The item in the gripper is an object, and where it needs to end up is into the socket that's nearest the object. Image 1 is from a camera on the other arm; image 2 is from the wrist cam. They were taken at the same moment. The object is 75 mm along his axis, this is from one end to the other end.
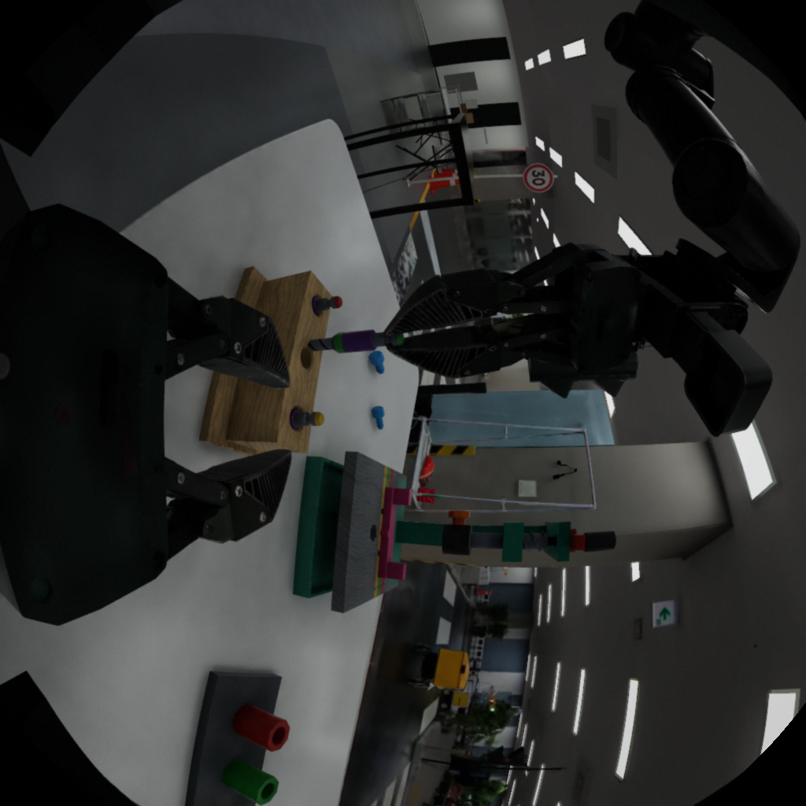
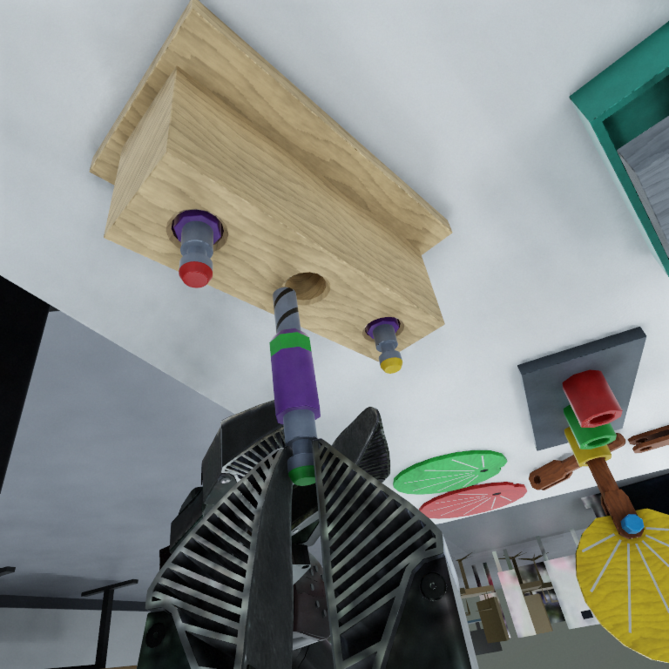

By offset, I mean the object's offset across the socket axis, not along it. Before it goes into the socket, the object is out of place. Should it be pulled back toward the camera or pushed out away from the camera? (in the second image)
Pushed out
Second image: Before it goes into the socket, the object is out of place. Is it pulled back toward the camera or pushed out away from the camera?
Pulled back
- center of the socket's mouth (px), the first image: (307, 357)
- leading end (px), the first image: (308, 345)
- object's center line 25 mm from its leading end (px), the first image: (337, 343)
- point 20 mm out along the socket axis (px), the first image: (330, 355)
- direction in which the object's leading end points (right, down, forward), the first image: [-0.96, 0.01, 0.28]
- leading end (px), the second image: (283, 289)
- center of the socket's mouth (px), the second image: (305, 289)
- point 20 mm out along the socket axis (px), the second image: (311, 330)
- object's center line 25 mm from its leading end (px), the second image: (289, 342)
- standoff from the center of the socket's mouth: 1.5 mm
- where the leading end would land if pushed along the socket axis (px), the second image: (283, 286)
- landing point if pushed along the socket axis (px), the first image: (306, 346)
